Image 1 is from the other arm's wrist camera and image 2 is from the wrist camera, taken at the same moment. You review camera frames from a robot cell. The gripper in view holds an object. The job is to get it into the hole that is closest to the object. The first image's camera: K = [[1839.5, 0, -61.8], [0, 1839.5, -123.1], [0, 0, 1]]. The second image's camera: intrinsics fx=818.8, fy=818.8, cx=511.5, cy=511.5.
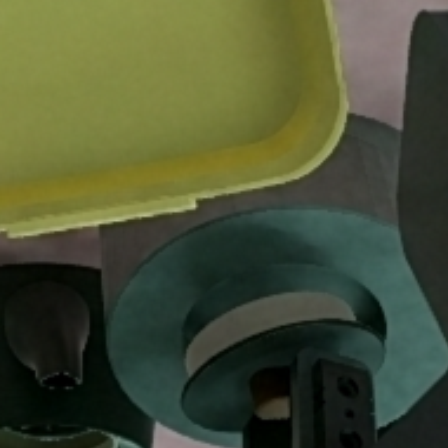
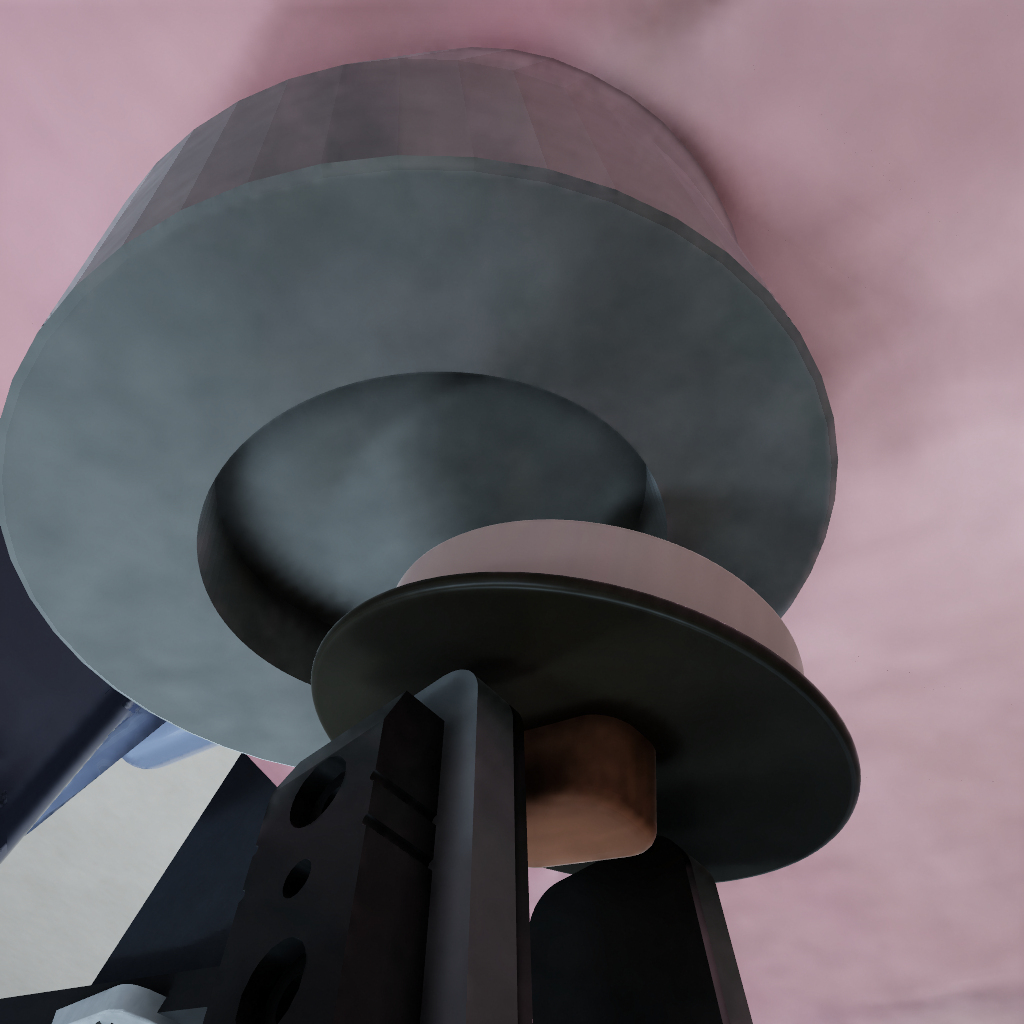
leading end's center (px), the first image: [268, 337]
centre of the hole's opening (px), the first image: [283, 336]
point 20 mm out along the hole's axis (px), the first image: [292, 388]
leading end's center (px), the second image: [587, 663]
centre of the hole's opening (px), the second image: [439, 569]
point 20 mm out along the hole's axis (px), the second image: [444, 695]
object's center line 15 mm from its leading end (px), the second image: [564, 774]
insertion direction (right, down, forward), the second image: [-0.09, -0.66, 0.74]
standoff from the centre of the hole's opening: 15 mm
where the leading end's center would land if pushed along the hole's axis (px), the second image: [569, 574]
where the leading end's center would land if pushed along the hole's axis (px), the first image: [262, 298]

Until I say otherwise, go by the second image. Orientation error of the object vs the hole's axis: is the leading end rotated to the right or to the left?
right

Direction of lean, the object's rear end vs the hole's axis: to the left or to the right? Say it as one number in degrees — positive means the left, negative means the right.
19

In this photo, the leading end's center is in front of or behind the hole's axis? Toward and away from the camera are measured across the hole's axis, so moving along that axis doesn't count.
behind

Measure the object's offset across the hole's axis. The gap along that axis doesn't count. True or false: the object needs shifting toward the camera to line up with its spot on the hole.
True

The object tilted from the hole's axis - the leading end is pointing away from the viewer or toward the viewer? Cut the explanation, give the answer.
toward

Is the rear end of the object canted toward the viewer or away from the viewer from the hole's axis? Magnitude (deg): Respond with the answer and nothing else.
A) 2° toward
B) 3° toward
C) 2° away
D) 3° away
C

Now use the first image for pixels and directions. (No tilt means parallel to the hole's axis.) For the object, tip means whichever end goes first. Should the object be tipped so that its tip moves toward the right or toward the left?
Its tip should move toward the right.

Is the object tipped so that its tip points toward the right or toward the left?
Its tip points toward the left.
